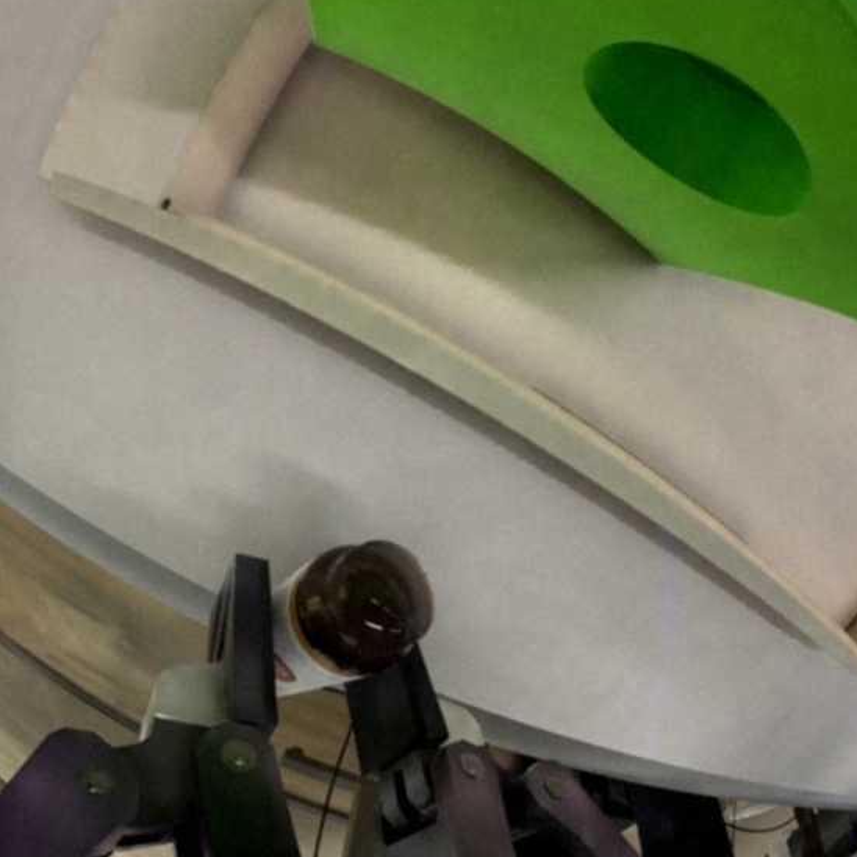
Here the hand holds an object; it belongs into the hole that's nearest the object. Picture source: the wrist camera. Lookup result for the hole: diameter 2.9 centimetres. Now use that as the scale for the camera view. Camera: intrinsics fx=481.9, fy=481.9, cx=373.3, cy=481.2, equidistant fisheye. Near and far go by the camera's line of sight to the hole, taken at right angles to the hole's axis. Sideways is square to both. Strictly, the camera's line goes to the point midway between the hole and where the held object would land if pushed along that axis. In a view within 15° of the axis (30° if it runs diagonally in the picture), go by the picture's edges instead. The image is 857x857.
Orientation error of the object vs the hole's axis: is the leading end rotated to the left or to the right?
right
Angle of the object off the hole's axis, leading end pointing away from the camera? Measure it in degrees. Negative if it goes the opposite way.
-21
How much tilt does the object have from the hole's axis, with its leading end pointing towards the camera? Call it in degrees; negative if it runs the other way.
+21
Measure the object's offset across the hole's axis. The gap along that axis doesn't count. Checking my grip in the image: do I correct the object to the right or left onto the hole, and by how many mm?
Right, 1.6 mm
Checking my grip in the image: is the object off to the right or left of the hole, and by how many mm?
Left, 1.6 mm
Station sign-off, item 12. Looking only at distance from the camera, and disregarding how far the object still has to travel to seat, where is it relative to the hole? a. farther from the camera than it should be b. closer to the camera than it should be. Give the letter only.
a
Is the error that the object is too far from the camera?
Yes
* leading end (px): (390, 592)
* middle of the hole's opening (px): (695, 134)
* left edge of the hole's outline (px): (583, 74)
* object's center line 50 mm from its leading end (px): (281, 646)
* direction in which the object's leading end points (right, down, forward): [0.51, -0.46, -0.73]
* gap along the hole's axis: 76.3 mm
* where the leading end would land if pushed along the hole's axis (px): (666, 160)
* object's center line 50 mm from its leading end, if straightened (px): (281, 735)
